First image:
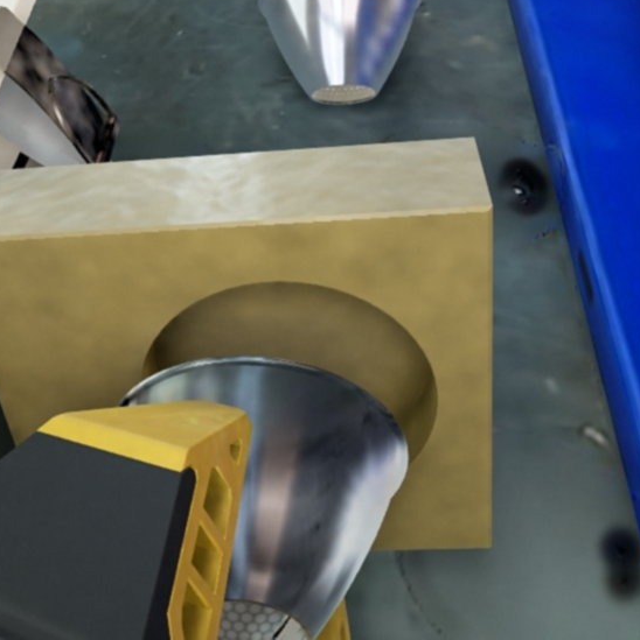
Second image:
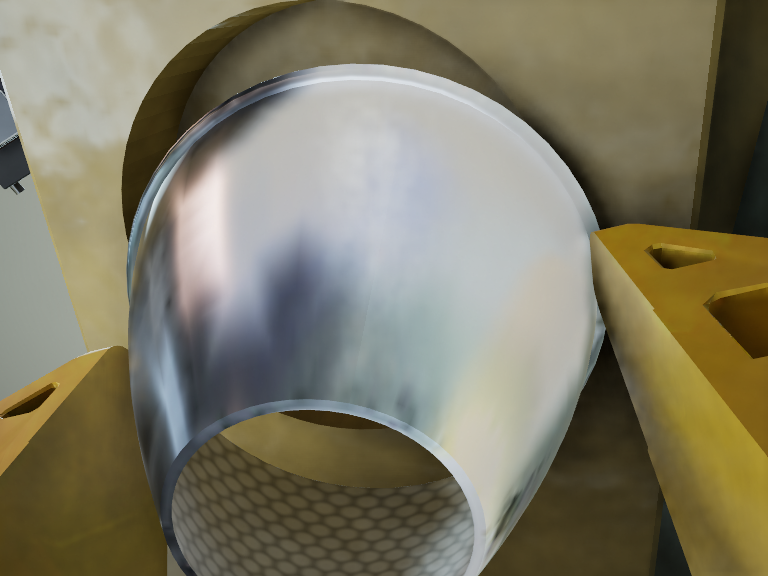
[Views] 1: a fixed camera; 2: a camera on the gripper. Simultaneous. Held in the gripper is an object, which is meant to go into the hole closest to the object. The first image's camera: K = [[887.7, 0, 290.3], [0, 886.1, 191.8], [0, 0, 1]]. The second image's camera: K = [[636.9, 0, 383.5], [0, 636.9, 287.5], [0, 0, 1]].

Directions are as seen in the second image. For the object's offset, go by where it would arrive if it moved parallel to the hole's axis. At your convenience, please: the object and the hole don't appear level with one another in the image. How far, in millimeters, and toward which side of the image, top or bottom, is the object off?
Toward the bottom, 7.3 mm
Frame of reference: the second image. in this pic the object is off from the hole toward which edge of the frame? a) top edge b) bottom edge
b
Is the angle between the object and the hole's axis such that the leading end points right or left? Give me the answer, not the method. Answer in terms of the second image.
Left
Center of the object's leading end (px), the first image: (257, 454)
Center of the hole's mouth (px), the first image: (287, 402)
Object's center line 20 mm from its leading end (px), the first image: (249, 526)
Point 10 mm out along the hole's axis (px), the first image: (285, 431)
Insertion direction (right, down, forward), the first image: [0.06, -0.49, 0.87]
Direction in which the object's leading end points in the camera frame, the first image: [0.06, -0.62, 0.78]
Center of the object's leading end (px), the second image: (363, 313)
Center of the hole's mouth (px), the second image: (326, 245)
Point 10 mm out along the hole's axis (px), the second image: (307, 268)
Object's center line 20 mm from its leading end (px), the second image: (350, 384)
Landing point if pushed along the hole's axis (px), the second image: (377, 289)
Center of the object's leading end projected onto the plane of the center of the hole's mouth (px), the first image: (260, 427)
